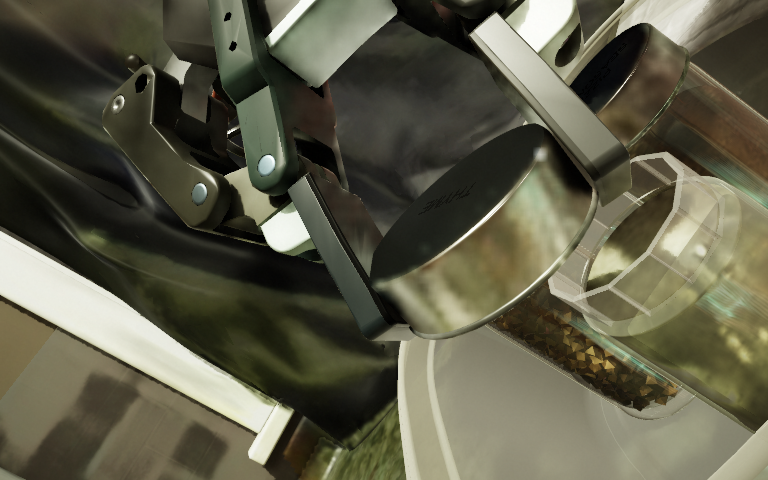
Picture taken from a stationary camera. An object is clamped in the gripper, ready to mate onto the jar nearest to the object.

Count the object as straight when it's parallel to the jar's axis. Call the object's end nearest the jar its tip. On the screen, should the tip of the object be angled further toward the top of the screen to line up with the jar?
Yes
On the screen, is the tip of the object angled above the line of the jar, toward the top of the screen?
No
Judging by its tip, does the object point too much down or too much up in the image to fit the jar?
down
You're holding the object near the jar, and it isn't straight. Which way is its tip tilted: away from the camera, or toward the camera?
away
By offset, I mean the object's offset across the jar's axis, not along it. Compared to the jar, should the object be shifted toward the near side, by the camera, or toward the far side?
Toward the far side, 10.5 mm.
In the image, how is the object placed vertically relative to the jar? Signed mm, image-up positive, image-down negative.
-17.0 mm
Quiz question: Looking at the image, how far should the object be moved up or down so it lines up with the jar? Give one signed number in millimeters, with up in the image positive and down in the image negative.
+17.0 mm
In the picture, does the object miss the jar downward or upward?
It misses downward in the picture.
